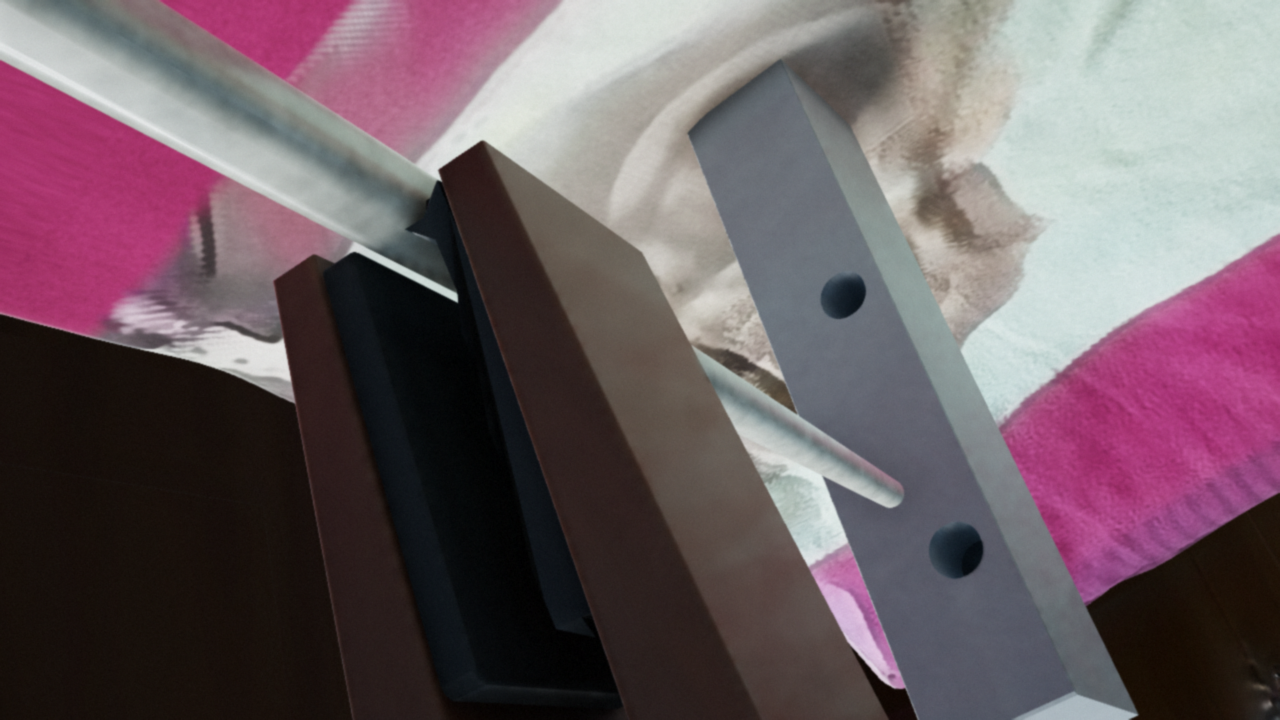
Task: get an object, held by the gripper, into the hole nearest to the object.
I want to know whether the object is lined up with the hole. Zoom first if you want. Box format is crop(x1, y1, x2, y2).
crop(820, 350, 1110, 640)
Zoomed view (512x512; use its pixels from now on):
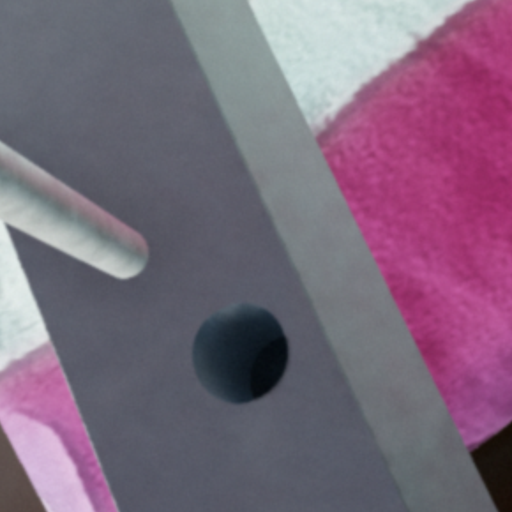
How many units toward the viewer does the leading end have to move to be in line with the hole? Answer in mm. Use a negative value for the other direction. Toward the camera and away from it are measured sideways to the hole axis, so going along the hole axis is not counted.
-0.7
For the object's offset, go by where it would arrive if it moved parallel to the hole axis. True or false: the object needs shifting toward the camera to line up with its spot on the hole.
False
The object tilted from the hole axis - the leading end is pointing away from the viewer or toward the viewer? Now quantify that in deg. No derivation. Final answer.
away, 10°
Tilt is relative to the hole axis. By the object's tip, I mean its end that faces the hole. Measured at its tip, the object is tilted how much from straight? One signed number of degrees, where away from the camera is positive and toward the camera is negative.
+10°
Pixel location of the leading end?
(127, 255)
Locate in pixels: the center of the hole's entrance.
(239, 353)
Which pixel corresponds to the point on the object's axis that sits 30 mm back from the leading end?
(23, 195)
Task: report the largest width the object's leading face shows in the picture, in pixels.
50 px
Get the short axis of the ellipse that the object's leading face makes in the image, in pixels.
47 px
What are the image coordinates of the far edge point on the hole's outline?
(197, 331)
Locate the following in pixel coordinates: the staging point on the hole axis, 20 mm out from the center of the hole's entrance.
(157, 313)
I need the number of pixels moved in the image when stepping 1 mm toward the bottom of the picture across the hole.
9.5
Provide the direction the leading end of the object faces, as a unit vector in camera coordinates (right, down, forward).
[0.45, 0.25, 0.85]
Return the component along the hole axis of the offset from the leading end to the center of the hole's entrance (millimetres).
31.8 mm
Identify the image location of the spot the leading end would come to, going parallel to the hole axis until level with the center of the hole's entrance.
(261, 324)
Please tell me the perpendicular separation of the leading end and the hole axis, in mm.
3.8 mm
